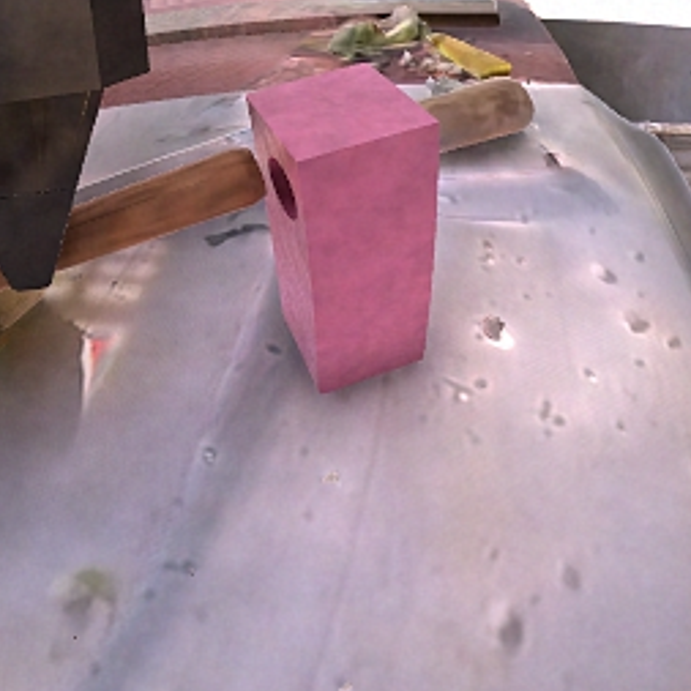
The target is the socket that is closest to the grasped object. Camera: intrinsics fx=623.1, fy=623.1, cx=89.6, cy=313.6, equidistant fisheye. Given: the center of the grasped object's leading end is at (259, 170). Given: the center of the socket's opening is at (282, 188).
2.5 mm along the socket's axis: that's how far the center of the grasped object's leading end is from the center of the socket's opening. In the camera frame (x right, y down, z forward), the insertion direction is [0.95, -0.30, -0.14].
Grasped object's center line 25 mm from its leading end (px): (176, 199)
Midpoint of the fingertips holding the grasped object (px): (37, 270)
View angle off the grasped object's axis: 81 degrees
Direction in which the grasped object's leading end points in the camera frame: [0.93, -0.32, -0.18]
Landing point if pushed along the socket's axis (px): (268, 167)
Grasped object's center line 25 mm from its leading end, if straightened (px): (175, 196)

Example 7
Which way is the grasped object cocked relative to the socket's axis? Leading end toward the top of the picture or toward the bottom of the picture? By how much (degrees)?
2 degrees up

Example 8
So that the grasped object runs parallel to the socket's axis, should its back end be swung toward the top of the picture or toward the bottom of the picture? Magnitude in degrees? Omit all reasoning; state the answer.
2 degrees up

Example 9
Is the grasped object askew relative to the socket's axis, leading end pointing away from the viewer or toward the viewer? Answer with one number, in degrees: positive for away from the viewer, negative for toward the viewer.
-2

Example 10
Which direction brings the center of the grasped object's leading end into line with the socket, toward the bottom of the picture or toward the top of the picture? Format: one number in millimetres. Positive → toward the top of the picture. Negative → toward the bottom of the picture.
-6.4

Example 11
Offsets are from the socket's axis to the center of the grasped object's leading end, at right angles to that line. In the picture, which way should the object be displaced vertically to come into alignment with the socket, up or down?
Down

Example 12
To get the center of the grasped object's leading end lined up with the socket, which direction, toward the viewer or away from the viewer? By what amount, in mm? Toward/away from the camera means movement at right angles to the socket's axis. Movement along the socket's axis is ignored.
Can't tell exactly from this view: probably between 18.0 mm toward and 4.0 mm toward. A closer look or another angle would help.
